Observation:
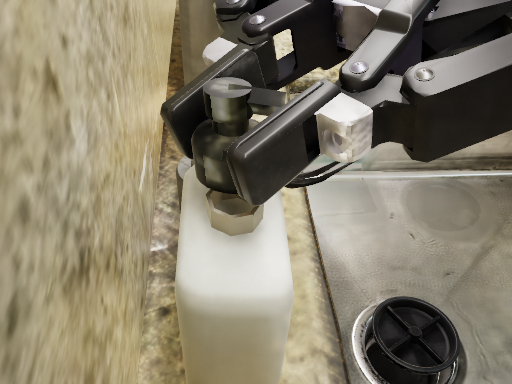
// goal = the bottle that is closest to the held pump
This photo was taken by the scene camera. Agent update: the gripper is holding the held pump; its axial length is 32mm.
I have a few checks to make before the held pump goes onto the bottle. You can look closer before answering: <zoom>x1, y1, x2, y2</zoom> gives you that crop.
<zoom>120, 0, 360, 240</zoom>
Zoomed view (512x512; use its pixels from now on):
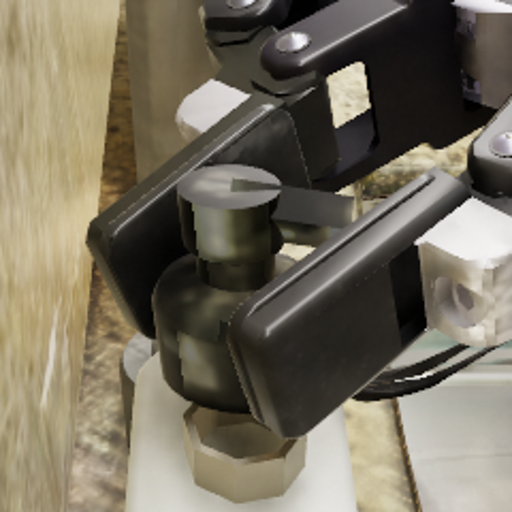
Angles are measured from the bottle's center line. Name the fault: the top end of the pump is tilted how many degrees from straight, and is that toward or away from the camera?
6.2 degrees away from the camera
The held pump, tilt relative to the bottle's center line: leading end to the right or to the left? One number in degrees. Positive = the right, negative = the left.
4.2
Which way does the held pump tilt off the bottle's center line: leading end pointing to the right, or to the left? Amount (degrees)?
4.2 deg right
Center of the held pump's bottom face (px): (244, 369)
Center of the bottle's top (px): (245, 420)
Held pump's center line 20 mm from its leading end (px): (234, 253)
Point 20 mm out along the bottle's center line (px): (245, 323)
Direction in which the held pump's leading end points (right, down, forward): [0.05, 0.78, 0.62]
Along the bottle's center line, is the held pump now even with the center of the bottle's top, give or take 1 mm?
No
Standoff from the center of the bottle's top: 10.6 mm
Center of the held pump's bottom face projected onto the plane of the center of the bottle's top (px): (244, 418)
